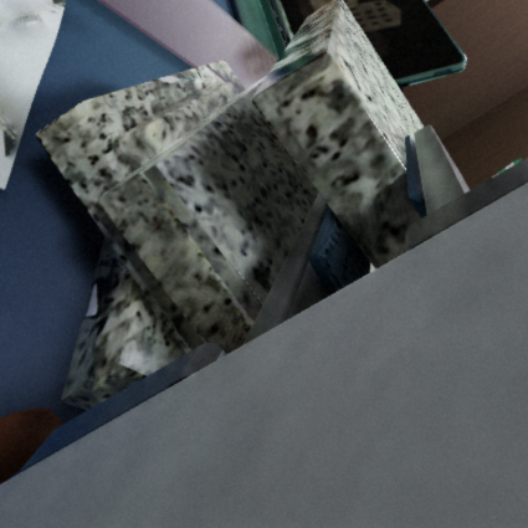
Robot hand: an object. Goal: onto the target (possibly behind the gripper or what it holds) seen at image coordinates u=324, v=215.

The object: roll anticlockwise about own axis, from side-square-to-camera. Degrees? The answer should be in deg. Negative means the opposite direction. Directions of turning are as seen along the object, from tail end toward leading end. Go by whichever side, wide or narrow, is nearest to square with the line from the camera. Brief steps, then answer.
Across its leading end, its midline runs from [286, 39] to [442, 270]
Square to the camera, that would run from [298, 38] to [448, 300]
So it's rolled about 23° anticlockwise
Answer: 23
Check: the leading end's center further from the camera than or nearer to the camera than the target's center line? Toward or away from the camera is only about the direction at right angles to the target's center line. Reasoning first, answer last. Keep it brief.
Leading end at [369, 162], target at [324, 215]
Gap along the axis ≈ 28.7 mm
Pushed straight on, it lands at [309, 199]
Its miss has a component of 5.3 px nearer to the camera
Scale that way ≈ 0.96 px/mm
Offset = 5.3 / 0.96 = 5.5 mm
Answer: nearer
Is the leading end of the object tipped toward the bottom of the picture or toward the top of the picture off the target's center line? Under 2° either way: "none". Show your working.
Leading end at [369, 162]
20 mm back along its center line: [413, 135]
If it were straight, that would be at [412, 135]
The difference has a component of 0.9 px toward the bottom of the picture
At about 2.64 px/mm, that's 0.9 / 2.64 = 0.3 mm
Its tail end leans asin(0.3 / 20) = 1° that way, so its leading end points toward the top of the picture
Answer: none
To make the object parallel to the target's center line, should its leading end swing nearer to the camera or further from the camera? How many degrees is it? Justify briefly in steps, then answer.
If it were straight, the object would be seen about 76° from end-on
It's seen about 79° from end-on
Its tail end leans 79 - 76 = 3° further from the camera, so its leading end points nearer to the camera
Answer: 3° further
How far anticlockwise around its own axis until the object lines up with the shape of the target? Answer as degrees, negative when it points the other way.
-6
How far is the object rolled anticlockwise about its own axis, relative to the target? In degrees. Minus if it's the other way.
6
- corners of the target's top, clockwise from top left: [154, 163], [280, 65], [402, 238], [407, 500]
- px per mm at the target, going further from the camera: 0.9
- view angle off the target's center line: 68°
